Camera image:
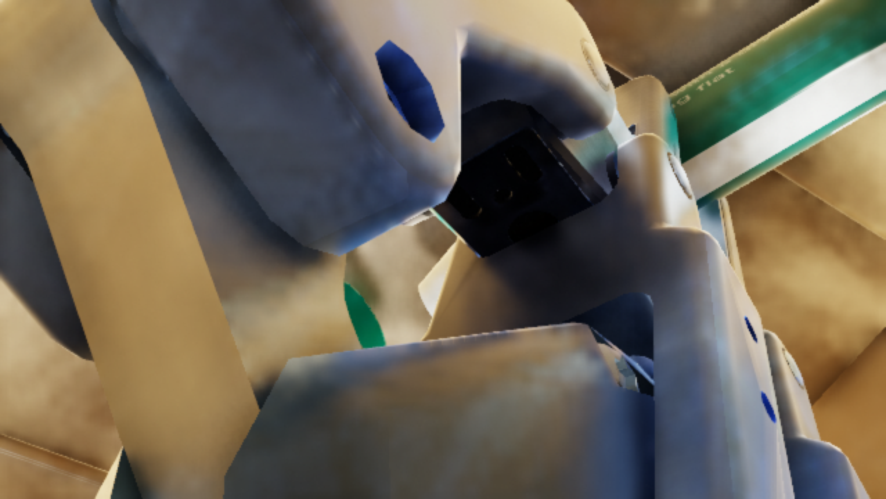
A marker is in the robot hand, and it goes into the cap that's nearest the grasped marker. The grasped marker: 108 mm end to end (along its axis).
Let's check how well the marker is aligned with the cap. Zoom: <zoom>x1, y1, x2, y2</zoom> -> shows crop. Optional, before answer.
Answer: <zoom>290, 240, 490, 440</zoom>
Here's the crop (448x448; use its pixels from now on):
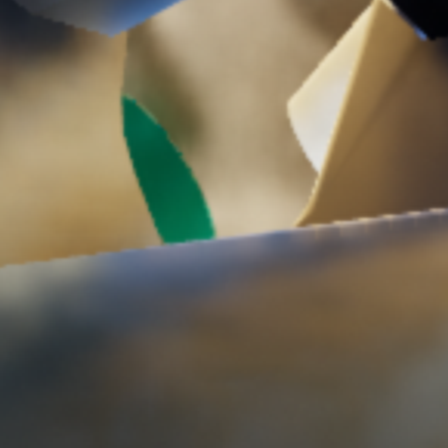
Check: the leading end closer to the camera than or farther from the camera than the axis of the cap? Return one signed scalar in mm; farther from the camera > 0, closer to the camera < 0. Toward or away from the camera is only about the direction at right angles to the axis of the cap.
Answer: 1.8
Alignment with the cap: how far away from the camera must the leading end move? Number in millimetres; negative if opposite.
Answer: -1.8
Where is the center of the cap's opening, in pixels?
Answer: (156, 175)
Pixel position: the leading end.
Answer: (318, 146)
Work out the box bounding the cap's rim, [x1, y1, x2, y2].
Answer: [96, 92, 213, 261]
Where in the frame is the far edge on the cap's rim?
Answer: (183, 160)
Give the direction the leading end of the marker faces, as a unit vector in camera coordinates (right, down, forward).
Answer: [-0.83, 0.51, 0.22]
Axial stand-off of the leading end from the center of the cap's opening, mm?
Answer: 11.4 mm
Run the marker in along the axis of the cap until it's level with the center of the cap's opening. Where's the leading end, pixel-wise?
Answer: (194, 223)
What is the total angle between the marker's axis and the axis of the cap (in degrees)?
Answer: 1°
